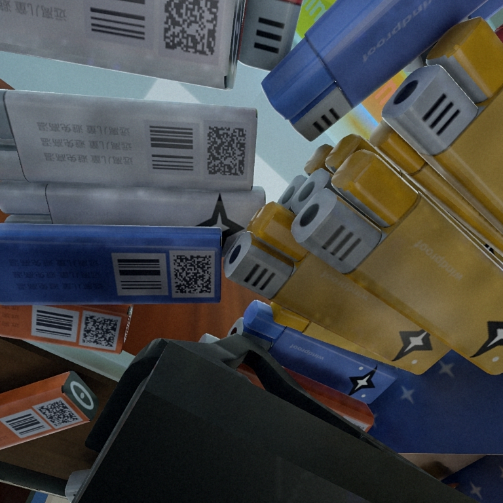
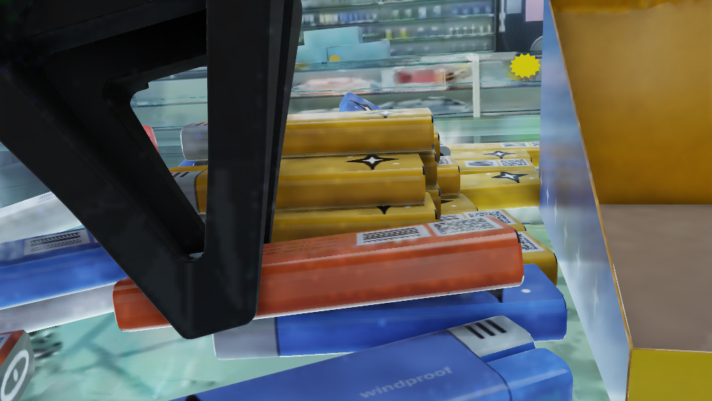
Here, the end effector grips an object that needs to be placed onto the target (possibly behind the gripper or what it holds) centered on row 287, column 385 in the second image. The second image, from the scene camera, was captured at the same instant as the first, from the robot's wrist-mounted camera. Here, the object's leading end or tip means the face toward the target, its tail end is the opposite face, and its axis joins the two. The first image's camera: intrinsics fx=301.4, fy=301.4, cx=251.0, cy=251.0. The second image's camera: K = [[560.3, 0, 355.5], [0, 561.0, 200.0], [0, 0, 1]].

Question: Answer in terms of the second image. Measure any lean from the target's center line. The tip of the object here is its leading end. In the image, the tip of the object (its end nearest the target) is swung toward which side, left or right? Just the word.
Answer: right

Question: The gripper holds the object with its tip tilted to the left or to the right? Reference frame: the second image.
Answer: The tip is tilted to the right.

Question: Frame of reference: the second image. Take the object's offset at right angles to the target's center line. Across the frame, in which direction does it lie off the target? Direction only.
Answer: left

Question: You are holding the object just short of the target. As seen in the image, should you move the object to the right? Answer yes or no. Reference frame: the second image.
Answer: Yes

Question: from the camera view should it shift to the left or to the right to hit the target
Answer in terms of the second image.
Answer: to the right

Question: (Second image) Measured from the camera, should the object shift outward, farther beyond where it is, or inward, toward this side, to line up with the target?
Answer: Outward

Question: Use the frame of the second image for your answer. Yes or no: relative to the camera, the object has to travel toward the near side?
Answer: No

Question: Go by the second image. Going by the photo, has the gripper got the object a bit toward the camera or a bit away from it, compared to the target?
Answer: A bit toward the camera, 15.8 mm.

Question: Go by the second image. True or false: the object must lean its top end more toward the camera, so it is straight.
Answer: True
